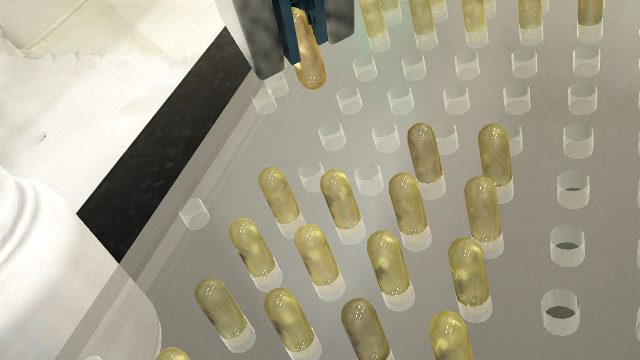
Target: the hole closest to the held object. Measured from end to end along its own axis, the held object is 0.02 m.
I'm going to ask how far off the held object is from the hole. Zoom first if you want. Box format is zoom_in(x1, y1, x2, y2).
zoom_in(250, 20, 480, 250)
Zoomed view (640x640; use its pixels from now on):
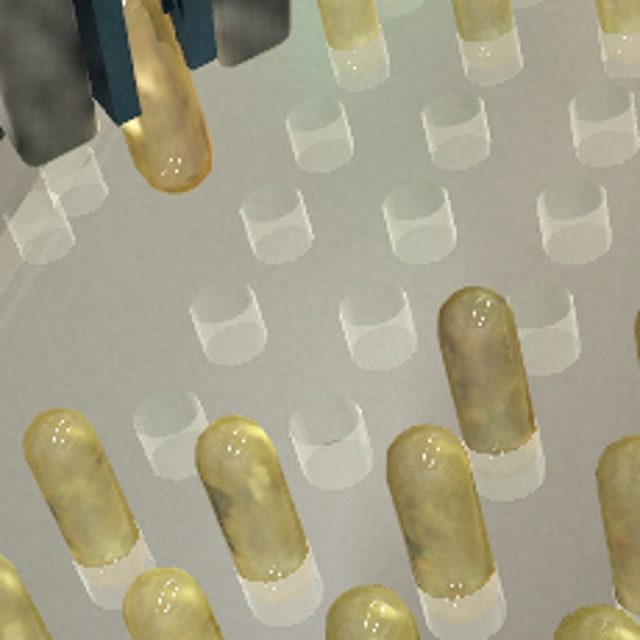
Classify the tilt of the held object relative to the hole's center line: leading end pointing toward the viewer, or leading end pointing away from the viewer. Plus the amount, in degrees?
away, 5°
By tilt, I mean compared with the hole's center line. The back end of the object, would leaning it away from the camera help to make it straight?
Yes
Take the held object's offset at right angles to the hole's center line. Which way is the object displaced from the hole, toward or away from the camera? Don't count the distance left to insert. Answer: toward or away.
away
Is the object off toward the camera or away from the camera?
away from the camera
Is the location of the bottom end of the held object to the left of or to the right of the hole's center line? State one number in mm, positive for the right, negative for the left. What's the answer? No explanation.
-4.8
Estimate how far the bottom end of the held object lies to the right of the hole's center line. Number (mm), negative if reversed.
-4.8
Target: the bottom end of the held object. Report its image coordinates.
x=184, y=184
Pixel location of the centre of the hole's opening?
x=324, y=420
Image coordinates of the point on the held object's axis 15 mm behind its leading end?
x=128, y=25
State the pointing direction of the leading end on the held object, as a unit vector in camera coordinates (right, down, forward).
[0.26, 0.64, 0.72]
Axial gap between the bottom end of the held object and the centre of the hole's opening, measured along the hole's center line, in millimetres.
26.3 mm
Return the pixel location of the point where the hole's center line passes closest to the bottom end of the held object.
x=247, y=175
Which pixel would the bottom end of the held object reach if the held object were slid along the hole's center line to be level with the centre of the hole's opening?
x=268, y=426
